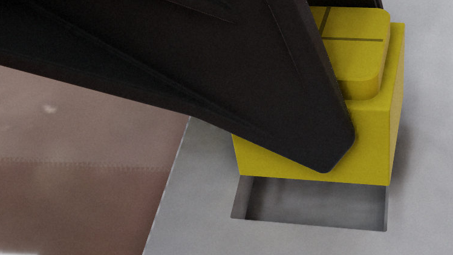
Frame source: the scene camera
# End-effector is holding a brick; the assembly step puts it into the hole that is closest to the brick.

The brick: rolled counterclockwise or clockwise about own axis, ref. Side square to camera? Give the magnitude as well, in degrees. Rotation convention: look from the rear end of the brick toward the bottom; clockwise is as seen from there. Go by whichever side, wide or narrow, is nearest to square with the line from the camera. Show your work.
Across its bottom, its midline runs from [257, 128] to [397, 137]
Square to the camera, that would run from [255, 138] to [396, 127]
So it's rolled about 13° clockwise
Answer: clockwise, 13 degrees
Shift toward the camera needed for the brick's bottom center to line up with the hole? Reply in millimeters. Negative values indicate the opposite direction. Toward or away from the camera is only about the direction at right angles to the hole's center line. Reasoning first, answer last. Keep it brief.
Bottom at [326, 132], hole at [316, 167]
Gap along the axis ≈ 6.5 mm
Pushed straight in, it lands at [325, 153]
Its miss has a component of 14.2 px away from the camera
Scale that way ≈ 3.17 px/mm
Offset = 14.2 / 3.17 = 4.5 mm
Answer: 4.5
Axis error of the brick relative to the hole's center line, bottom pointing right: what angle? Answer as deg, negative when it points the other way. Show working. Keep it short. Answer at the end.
Bottom at [326, 132]
10 mm back along its center line: [323, 96]
If it were straight, that would be at [326, 99]
The difference has a component of 3.6 px left
At about 4.69 px/mm, that's 3.6 / 4.69 = 0.8 mm
Its rear end leans asin(0.8 / 10) = 5° that way, so its bottom points right
Answer: 5
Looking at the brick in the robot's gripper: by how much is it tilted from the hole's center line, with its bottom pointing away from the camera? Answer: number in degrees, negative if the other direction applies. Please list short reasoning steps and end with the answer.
Bottom at [326, 132]
10 mm back along its center line: [323, 96]
If it were straight, that would be at [326, 99]
The difference has a component of 3.0 px away from the camera
At about 3.13 px/mm, that's 3.0 / 3.13 = 1.0 mm
Its rear end leans asin(1.0 / 10) = 6° that way, so its bottom points toward the camera
Answer: -6
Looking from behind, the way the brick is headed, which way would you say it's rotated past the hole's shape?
Clockwise.
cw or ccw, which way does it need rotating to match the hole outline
ccw
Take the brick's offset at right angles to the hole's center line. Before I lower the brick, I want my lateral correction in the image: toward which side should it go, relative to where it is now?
The left.
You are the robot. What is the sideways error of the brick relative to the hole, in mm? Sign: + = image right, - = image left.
+2.1 mm
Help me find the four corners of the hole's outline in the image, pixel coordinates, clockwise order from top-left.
[256, 111], [392, 122], [386, 232], [229, 218]
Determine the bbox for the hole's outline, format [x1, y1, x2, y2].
[229, 111, 392, 232]
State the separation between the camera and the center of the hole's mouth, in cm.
15.0 cm
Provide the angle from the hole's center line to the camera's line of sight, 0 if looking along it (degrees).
43 degrees
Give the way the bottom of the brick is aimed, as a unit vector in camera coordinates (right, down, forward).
[0.07, 0.72, 0.69]
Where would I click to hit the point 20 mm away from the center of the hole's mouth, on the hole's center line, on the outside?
[316, 100]
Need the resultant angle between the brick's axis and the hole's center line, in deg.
7 degrees
